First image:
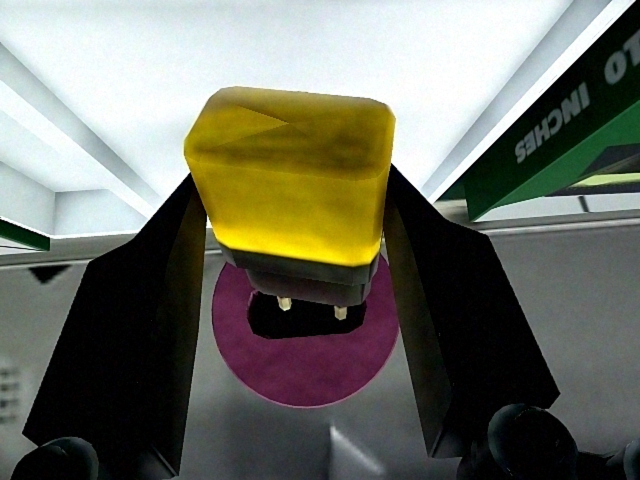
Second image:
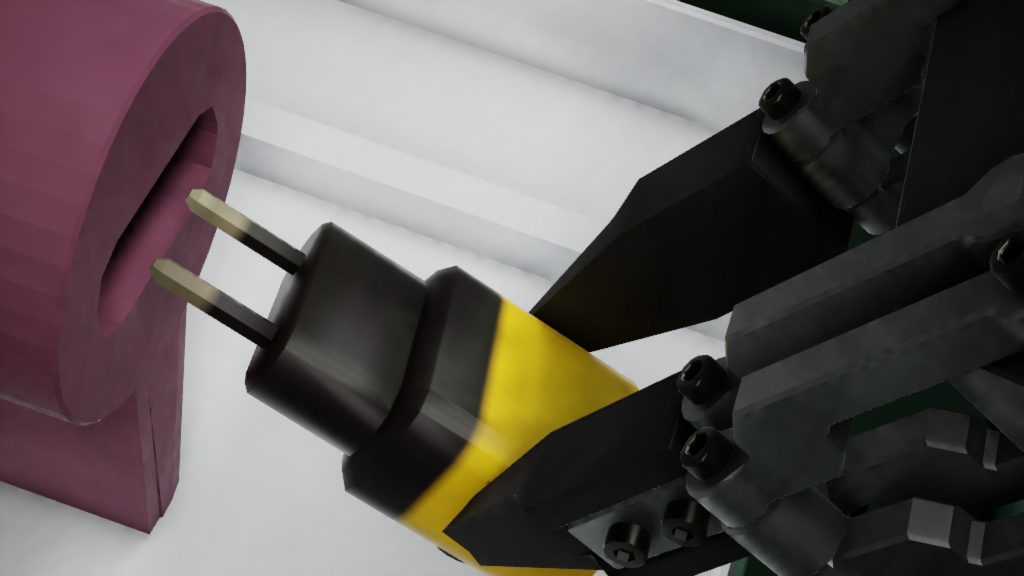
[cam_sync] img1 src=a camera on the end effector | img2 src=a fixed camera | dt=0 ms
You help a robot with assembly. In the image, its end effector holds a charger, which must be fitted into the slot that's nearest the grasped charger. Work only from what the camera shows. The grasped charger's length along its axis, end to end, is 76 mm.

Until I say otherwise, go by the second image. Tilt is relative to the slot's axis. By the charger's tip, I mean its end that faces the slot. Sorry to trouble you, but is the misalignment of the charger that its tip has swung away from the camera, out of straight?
No
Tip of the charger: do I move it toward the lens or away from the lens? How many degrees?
Away from the lens, 21°
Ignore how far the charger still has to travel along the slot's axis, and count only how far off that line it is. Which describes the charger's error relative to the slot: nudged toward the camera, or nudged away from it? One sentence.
It's nudged toward the camera.
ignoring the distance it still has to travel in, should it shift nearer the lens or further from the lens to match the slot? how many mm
further from the lens, 2.4 mm
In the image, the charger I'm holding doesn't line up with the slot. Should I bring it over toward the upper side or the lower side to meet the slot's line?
upper
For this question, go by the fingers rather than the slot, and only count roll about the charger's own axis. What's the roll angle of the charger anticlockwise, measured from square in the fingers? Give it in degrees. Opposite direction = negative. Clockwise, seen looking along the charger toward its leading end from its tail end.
-16
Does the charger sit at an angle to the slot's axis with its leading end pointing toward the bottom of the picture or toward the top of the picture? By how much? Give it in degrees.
up, 14°
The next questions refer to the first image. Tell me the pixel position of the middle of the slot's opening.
(306, 308)
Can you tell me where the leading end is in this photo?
(313, 311)
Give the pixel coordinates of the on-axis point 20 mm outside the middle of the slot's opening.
(305, 304)
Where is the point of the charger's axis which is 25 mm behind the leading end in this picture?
(308, 270)
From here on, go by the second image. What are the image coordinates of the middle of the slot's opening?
(160, 219)
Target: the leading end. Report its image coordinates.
(171, 228)
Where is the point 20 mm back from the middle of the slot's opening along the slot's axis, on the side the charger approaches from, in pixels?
(292, 264)
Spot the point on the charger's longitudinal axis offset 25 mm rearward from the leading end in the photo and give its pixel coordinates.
(320, 322)
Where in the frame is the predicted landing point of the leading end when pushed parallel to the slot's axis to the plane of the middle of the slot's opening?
(154, 222)
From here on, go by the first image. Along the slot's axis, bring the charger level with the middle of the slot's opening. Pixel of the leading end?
(313, 312)
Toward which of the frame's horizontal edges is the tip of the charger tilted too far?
Toward the bottom edge
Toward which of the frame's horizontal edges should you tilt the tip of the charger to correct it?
Toward the top edge
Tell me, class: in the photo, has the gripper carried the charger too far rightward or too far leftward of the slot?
It has carried it too far rightward.
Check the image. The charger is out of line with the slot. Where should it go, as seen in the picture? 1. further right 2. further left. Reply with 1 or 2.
2
